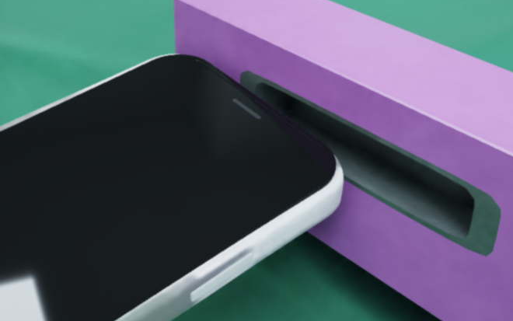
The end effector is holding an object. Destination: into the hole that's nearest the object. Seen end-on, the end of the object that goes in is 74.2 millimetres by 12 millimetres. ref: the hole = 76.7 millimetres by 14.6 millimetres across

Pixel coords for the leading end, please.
(267, 114)
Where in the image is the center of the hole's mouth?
(351, 153)
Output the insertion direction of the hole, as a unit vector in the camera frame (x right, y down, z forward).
[0.74, -0.32, 0.59]
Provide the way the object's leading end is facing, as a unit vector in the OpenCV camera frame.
[0.73, -0.45, 0.52]
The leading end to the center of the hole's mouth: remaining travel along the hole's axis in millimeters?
2 mm
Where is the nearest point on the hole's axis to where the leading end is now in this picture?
(345, 156)
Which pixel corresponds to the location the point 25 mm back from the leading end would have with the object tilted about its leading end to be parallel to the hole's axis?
(193, 140)
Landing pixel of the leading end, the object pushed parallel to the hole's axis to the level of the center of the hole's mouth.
(272, 112)
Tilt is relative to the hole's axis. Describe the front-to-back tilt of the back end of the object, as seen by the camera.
Leaning away from the camera
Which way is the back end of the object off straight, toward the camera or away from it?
Away from the camera, by 4°.
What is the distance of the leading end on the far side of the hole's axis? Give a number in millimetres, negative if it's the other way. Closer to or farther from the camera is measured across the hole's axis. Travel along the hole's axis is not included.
25
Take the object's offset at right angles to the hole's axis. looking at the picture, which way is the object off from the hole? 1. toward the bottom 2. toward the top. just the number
2
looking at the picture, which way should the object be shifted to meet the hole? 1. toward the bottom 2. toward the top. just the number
1
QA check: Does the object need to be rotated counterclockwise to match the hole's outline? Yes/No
Yes
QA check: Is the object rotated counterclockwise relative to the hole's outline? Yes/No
No
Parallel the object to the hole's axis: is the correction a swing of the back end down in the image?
No
